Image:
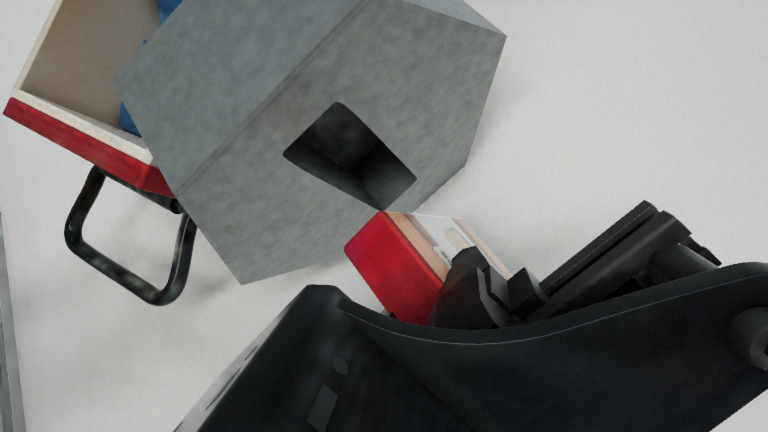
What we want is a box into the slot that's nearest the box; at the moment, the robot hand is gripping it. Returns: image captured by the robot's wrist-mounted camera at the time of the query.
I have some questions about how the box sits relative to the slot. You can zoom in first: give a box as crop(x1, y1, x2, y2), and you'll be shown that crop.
crop(220, 30, 520, 330)
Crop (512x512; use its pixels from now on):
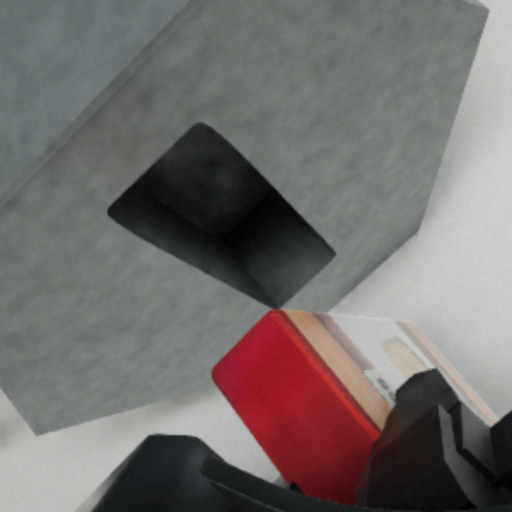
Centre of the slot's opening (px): [249, 239]
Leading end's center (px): [329, 339]
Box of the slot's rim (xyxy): [99, 114, 340, 311]
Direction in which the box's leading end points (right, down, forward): [-0.59, -0.73, 0.34]
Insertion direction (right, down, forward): [-0.58, -0.72, 0.37]
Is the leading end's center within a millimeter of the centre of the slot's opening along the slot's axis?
No
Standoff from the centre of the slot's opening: 25.6 mm
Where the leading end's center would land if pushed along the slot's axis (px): [259, 254]
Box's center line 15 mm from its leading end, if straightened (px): [375, 395]
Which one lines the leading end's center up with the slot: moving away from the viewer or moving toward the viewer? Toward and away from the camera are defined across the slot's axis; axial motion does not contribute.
Toward
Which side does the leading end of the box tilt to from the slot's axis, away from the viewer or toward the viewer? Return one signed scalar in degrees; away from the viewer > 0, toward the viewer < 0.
-1.9
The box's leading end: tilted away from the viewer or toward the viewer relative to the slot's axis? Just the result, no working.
Toward
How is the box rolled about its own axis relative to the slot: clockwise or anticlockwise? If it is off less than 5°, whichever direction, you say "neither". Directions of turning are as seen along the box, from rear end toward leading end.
Anticlockwise
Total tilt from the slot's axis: 1.9°
